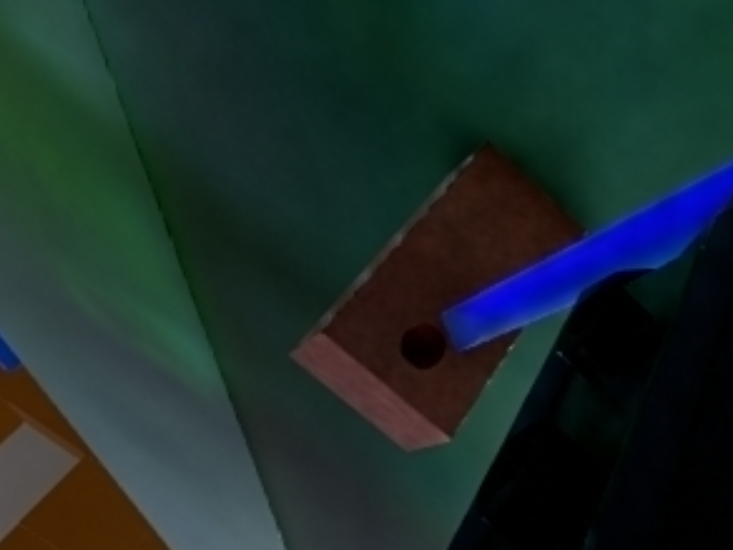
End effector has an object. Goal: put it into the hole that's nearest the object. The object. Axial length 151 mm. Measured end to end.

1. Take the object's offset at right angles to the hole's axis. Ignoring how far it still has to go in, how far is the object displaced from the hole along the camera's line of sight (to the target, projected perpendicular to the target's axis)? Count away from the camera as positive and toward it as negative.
+2 mm
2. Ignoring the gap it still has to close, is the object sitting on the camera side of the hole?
No
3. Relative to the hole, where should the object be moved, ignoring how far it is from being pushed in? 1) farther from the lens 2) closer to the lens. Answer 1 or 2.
2
